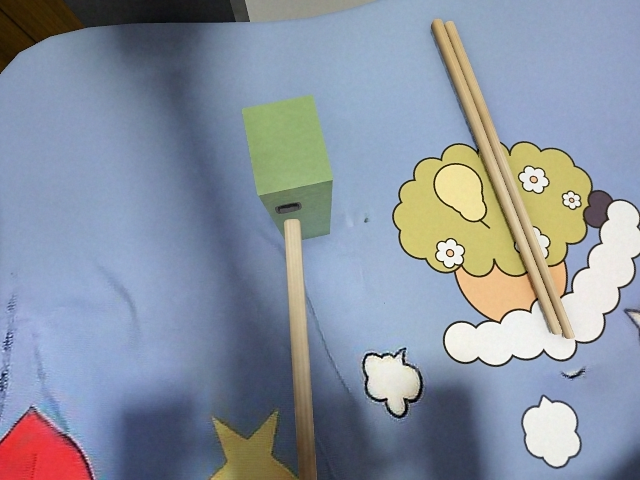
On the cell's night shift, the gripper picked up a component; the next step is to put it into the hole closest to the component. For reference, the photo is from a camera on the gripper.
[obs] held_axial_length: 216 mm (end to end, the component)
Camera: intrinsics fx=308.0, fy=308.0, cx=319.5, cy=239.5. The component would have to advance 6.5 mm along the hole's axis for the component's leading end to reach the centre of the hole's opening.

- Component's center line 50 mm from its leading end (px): (300, 353)
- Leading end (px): (292, 220)

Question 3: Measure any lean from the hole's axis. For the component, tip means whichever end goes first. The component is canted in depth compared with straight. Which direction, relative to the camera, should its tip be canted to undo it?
Away from the camera

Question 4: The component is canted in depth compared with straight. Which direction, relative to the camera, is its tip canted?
Toward the camera

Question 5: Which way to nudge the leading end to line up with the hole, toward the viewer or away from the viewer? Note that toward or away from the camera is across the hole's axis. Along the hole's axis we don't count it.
Away
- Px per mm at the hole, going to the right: 2.5

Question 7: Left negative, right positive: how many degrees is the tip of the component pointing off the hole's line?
7.9°

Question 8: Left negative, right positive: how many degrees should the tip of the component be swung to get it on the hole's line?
-7.9°
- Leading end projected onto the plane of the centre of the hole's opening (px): (289, 205)
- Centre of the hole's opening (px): (288, 208)
